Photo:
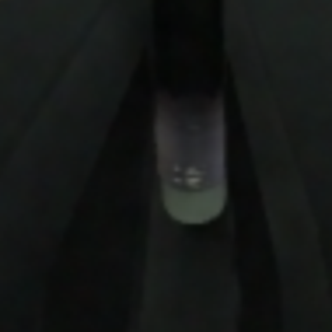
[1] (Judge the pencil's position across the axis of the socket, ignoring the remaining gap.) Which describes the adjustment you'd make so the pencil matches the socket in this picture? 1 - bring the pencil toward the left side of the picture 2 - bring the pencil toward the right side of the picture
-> 2
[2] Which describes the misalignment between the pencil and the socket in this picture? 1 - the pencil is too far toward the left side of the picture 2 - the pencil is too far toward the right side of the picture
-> 1
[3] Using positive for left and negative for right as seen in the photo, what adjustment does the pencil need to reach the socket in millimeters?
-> -2 mm
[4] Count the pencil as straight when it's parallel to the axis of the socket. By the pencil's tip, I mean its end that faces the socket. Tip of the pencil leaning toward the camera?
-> No
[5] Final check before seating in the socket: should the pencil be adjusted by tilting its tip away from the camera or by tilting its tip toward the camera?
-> It should be adjusted by tilting its tip 3° toward the camera.
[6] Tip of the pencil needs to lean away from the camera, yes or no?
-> No
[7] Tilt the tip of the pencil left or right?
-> Right
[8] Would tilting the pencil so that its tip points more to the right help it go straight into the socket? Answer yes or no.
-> yes
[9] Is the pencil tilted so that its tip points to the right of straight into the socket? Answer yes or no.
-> no
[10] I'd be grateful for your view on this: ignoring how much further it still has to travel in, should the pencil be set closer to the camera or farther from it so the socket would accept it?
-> farther
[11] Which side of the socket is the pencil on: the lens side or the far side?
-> the lens side
